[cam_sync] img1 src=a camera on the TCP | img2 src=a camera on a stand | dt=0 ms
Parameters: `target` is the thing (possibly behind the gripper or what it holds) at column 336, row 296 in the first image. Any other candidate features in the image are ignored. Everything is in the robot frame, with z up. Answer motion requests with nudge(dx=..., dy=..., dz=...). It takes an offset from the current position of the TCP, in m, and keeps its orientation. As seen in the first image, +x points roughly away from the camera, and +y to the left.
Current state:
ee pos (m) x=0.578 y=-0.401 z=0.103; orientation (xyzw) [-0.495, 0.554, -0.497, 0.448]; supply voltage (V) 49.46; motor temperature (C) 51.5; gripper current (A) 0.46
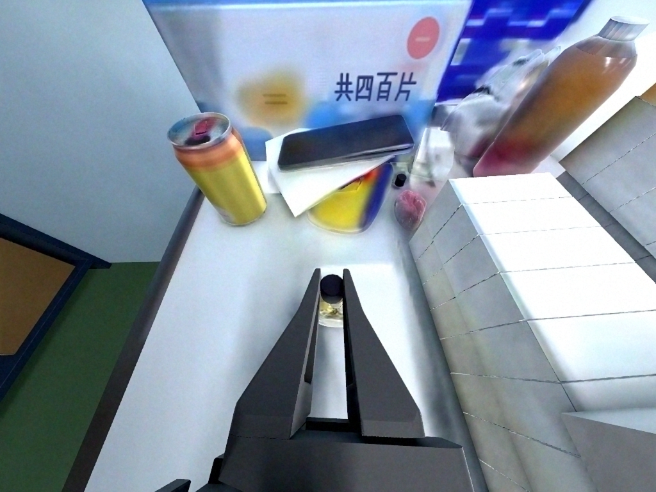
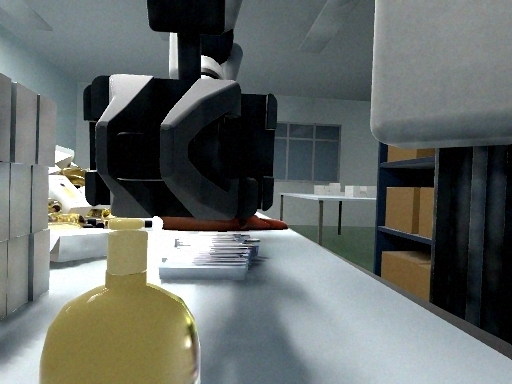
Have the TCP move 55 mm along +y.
nudge(dx=0.000, dy=0.055, dz=0.000)
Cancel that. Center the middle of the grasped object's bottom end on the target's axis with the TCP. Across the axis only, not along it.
nudge(dx=0.003, dy=-0.003, dz=0.000)
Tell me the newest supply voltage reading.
49.46 V
